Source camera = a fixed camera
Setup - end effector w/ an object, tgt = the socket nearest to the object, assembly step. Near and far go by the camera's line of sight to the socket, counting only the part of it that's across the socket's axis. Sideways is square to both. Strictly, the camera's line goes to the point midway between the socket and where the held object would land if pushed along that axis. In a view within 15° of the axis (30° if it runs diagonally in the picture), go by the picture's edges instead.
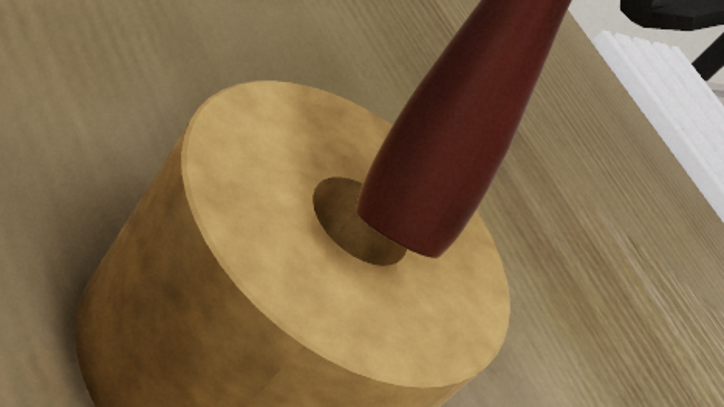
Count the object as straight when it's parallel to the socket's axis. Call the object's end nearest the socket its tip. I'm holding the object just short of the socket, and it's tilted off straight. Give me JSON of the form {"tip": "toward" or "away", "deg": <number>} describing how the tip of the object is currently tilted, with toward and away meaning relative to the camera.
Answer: {"tip": "toward", "deg": 25}

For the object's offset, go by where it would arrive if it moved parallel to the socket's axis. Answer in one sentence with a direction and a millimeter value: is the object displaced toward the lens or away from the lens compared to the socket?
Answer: It is displaced 10 mm toward the lens.

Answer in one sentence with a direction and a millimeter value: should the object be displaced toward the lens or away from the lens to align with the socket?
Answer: It should be displaced 10 mm away from the lens.
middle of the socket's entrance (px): [361, 220]
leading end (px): [396, 234]
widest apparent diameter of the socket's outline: 112 px
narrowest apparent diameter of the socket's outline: 65 px
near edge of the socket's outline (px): [338, 245]
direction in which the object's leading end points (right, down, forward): [-0.49, 0.85, 0.21]
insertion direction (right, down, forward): [-0.56, 0.58, 0.59]
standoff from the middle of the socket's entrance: 10 mm
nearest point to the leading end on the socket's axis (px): [391, 185]
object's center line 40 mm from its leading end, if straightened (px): [552, 64]
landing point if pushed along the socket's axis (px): [364, 269]
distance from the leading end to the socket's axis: 12 mm
